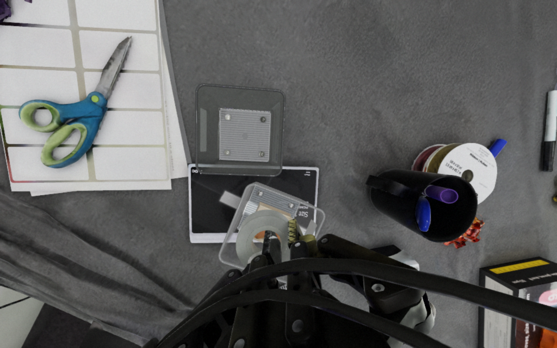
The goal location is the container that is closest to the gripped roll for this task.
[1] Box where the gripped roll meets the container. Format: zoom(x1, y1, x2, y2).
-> zoom(100, 100, 340, 340)
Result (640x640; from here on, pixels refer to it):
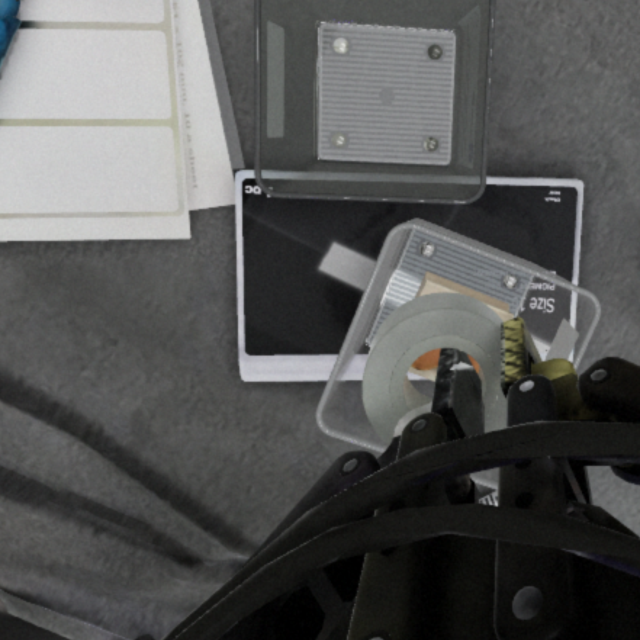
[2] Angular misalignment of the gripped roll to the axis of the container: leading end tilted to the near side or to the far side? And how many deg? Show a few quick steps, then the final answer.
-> Leading end at [443, 363]
10 mm back along its center line: [443, 375]
If it were straight, that would be at [444, 376]
The difference has a component of 0.8 px to the near side
At about 2.73 px/mm, that's 0.8 / 2.73 = 0.3 mm
Its tail end leans asin(0.3 / 10) = 2° that way, so its leading end points to the far side
Answer: 2° to the far side
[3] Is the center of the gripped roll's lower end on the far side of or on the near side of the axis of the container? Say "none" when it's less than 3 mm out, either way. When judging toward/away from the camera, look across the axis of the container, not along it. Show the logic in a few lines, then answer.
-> Leading end at [443, 363], container at [460, 363]
Gap along the axis ≈ 32.7 mm
Pushed straight in, it lands at [440, 330]
Its miss has a component of 36.2 px to the near side
Scale that way ≈ 2.22 px/mm
Offset = 36.2 / 2.22 = 16.3 mm
Answer: near side
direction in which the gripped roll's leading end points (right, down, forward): [-0.09, -0.10, 0.99]
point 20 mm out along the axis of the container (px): [464, 386]
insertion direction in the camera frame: [-0.10, -0.13, 0.99]
